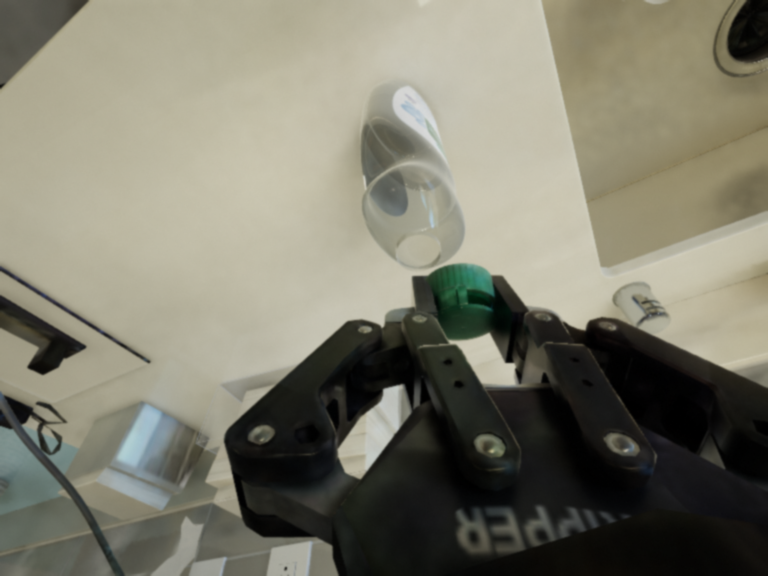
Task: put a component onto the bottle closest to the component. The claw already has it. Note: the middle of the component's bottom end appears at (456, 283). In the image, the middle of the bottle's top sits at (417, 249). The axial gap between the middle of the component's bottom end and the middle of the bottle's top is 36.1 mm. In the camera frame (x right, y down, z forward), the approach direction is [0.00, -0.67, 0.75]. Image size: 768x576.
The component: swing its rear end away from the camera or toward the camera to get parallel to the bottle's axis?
Toward
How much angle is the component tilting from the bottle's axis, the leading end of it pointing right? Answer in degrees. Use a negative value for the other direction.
3
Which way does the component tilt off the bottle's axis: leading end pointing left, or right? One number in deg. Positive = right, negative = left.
3
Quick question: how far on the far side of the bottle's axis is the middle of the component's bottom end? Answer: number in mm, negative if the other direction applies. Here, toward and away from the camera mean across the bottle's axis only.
-4.1
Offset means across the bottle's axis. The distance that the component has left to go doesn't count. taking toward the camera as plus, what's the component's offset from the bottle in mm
+4.1 mm
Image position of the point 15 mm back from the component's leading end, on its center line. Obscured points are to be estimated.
(461, 313)
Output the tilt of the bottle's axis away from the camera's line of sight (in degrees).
36°
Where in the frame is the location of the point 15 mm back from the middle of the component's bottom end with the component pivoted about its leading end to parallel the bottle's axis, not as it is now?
(462, 308)
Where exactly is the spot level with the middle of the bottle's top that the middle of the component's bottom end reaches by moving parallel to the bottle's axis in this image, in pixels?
(446, 237)
